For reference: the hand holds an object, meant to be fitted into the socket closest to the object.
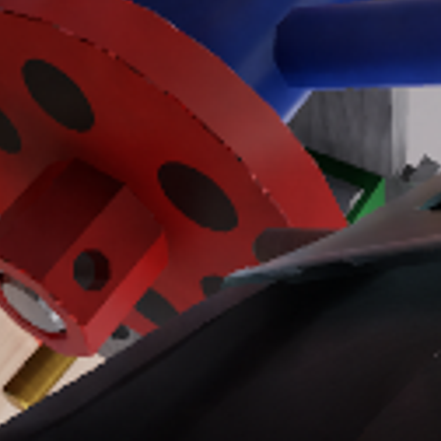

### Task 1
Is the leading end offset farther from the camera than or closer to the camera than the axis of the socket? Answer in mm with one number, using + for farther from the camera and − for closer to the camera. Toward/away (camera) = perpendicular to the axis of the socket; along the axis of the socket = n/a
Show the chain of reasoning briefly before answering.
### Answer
Leading end at (261, 247), socket at (91, 270)
Gap along the axis ≈ 29.3 mm
Pushed straight in, it lands at (134, 258)
Its miss has a component of 43.8 px farther from the camera
Scale that way ≈ 6.16 px/mm
Offset = 43.8 / 6.16 = 7.1 mm
So: 7.1

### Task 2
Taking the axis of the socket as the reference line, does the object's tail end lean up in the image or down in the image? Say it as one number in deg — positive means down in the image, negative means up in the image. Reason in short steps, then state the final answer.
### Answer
Leading end at (261, 247)
10 mm back along its center line: (317, 250)
If it were straight, that would be at (316, 242)
The difference has a component of 8.5 px down in the image
At about 8.91 px/mm, that's 8.5 / 8.91 = 1.0 mm
Its tail end leans asin(1.0 / 10) = 6° that way, so its leading end points up in the image
So: 6

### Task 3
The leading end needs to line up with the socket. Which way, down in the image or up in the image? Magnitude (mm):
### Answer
down, 1.3 mm
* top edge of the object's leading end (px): (261, 228)
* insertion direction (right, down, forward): [-0.63, 0.18, 0.75]
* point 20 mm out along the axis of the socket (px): (170, 265)
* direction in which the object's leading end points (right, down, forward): [-0.63, 0.09, 0.77]
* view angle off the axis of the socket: 29 deg
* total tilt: 5 deg
